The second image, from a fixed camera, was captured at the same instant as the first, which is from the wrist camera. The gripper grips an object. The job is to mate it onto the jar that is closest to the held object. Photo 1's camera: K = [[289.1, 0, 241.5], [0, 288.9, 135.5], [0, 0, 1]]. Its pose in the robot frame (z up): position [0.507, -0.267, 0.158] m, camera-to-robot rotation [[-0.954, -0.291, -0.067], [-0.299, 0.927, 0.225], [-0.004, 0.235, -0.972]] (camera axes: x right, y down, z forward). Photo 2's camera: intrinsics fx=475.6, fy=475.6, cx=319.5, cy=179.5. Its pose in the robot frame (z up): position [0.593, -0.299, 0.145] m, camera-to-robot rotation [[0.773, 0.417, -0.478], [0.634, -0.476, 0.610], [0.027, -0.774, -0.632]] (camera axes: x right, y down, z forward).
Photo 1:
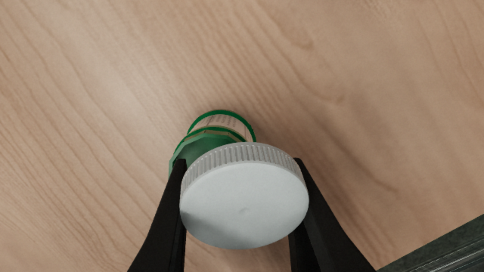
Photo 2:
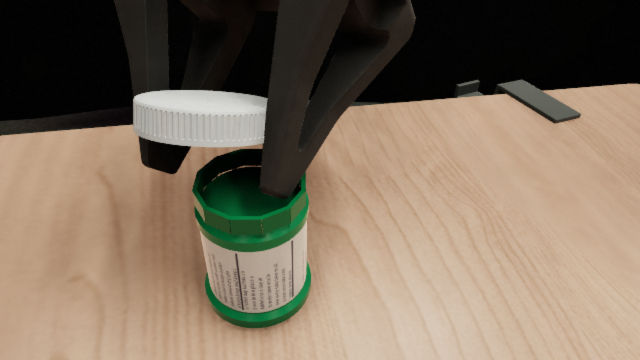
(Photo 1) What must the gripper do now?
Swing the object's tail end 8° left and 21° toward the camera, pivoting on its leading end. Shift the object 11.8 mm left and 3.1 mm away from the camera. Then push it straight on.
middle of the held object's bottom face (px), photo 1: (242, 190)
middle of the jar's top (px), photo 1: (212, 176)
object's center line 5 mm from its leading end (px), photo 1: (244, 201)
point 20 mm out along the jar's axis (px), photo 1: (205, 199)
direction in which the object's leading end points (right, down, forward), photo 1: [-0.09, -0.58, 0.81]
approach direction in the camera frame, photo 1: [0.00, -0.24, 0.97]
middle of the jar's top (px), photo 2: (250, 180)
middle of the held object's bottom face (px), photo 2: (208, 130)
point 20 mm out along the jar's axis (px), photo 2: (246, 126)
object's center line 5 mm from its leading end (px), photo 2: (208, 113)
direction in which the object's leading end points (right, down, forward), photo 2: [-0.08, 0.95, 0.29]
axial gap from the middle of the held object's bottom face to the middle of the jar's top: 16.0 mm
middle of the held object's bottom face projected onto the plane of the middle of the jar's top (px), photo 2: (214, 173)
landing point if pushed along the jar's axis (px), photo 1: (242, 173)
